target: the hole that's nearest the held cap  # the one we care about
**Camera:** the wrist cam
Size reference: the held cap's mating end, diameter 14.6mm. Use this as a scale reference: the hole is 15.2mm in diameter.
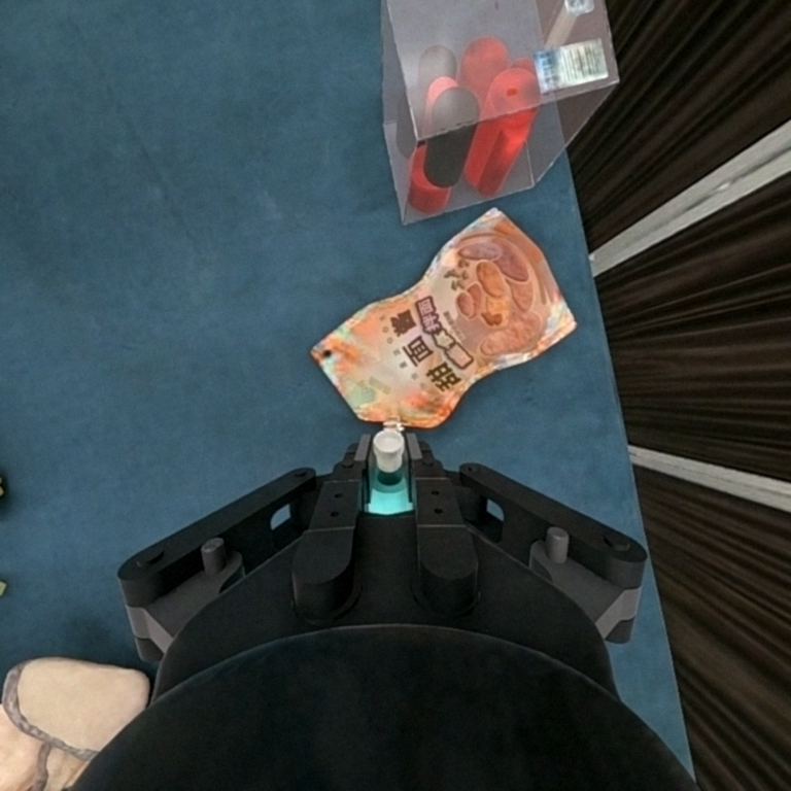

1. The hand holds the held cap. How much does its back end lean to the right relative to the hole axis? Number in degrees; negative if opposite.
0

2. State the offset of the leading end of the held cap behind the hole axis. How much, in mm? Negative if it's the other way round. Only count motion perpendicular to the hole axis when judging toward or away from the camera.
3.1

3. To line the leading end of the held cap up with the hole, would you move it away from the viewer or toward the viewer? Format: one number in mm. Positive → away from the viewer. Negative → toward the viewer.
-3.1

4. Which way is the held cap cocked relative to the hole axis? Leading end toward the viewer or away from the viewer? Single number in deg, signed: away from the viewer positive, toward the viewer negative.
13

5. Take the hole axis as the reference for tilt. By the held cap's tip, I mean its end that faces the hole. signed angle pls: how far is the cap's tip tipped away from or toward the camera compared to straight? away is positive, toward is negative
+13°
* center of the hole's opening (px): x=389, y=476
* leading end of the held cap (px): x=389, y=462
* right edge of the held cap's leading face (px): x=401, y=461
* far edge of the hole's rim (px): x=389, y=468
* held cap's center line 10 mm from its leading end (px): x=388, y=451
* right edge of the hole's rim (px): x=402, y=476
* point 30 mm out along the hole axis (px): x=388, y=434
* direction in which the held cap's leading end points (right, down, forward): [0.01, 0.78, 0.62]

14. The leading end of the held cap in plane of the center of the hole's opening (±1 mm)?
no
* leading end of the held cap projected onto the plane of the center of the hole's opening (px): x=389, y=473
